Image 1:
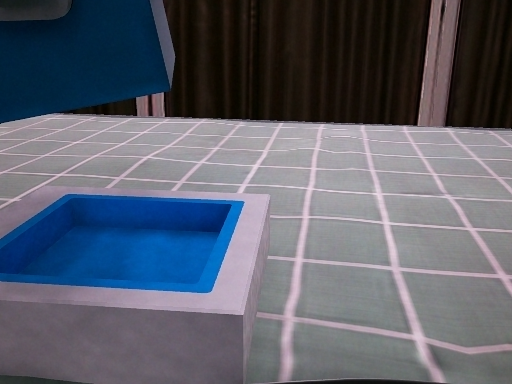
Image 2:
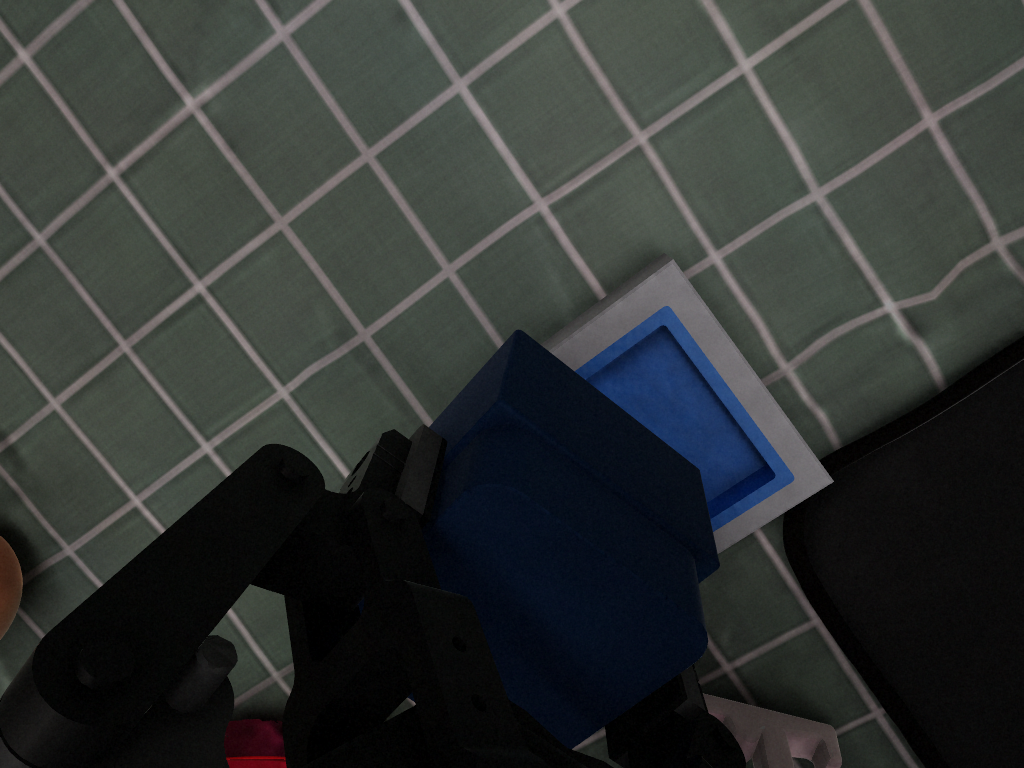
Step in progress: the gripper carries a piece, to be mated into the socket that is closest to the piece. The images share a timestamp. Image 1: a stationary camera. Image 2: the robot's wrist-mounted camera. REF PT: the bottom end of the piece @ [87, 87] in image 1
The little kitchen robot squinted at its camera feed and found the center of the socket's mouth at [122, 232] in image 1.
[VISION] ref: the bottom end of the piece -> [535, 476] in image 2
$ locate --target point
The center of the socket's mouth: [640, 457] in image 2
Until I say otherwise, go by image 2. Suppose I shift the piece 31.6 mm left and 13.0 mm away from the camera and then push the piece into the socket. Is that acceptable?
No. That move goes the wrong way. Tilt the piece's back end 3° right and 12° toward the camera, pivoting on its leading end. Roll it 12° clockwise, as seen from its back end. Move the piece 31.6 mm right and 13.0 mm away from the camera. Then guide it straight in.
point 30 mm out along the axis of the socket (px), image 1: [115, 143]
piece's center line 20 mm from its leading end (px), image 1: [69, 30]
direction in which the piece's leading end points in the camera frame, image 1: [0.16, 0.89, 0.43]
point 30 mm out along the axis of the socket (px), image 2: [649, 493]
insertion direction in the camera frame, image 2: [0.08, -0.26, 0.96]
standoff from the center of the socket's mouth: 43.9 mm
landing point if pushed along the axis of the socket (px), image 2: [541, 426]
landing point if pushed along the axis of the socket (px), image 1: [98, 202]

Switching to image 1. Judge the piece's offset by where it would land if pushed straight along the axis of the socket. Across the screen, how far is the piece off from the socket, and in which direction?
7.4 mm to the left
